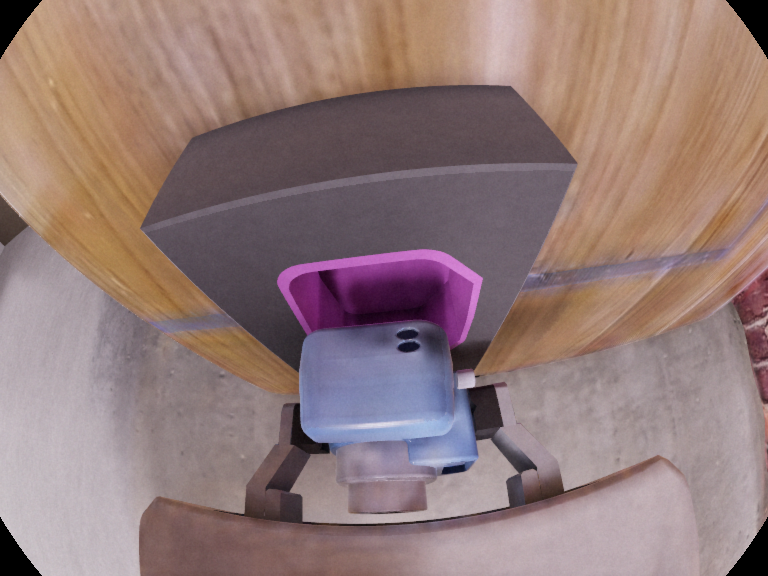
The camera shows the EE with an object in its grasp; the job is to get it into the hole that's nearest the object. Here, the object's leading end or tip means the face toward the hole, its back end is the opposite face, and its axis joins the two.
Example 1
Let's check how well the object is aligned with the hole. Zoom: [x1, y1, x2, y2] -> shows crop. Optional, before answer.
[210, 150, 610, 550]
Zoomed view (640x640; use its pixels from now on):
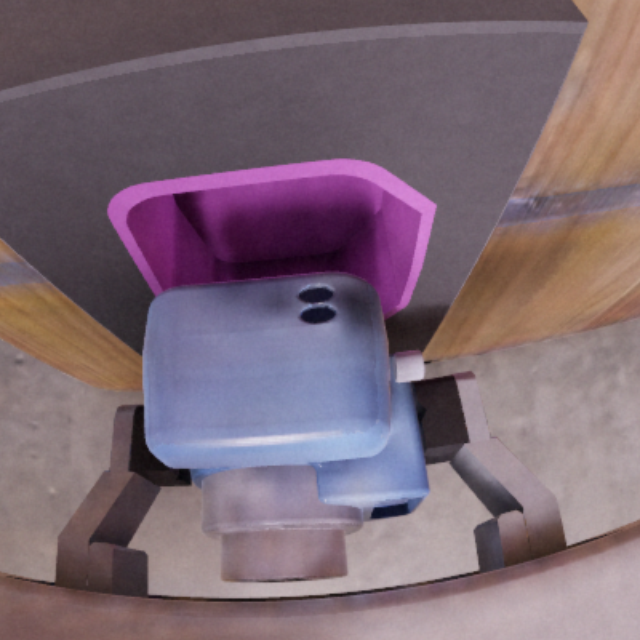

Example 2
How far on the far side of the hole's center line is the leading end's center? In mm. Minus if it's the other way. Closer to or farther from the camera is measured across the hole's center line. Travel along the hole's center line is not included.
16.0

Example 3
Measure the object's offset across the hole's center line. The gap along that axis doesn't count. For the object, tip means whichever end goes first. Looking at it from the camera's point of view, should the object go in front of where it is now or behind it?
front

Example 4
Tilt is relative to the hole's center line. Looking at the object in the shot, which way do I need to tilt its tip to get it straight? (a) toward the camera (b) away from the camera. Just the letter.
a

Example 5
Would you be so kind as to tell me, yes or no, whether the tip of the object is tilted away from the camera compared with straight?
Yes

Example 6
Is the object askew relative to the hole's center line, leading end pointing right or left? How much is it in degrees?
Right, 1°

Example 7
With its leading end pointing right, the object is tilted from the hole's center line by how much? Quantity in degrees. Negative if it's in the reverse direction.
1
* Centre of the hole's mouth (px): (287, 290)
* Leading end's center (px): (293, 371)
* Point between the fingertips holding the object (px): (294, 398)
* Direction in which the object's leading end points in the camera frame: [-0.04, -0.72, 0.69]
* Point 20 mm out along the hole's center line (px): (294, 375)

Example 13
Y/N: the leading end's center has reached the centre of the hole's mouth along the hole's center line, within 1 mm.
No
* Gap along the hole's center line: 15.1 mm
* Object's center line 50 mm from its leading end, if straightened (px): (310, 573)
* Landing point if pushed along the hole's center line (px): (288, 314)
